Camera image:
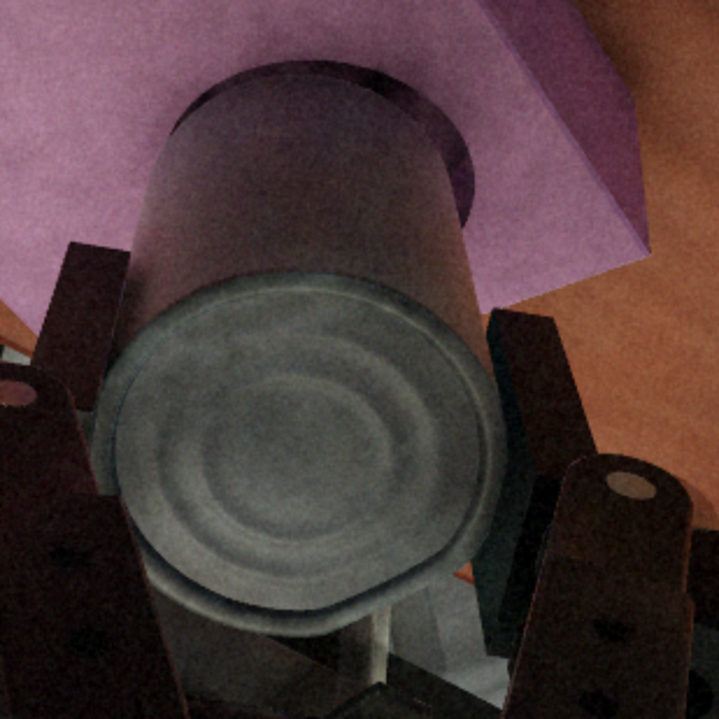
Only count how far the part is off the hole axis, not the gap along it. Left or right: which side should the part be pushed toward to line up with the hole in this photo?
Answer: right
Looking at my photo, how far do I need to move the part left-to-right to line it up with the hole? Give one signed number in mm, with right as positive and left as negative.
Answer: +2 mm
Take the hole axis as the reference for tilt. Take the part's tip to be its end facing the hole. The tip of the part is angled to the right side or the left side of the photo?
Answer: It is angled to the left side.
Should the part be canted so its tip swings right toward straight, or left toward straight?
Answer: Right
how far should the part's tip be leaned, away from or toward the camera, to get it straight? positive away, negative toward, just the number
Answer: -20°
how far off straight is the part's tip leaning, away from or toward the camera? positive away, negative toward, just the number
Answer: +20°
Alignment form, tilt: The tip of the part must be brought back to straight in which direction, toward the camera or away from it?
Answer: The tip must be brought back 20° toward the camera.
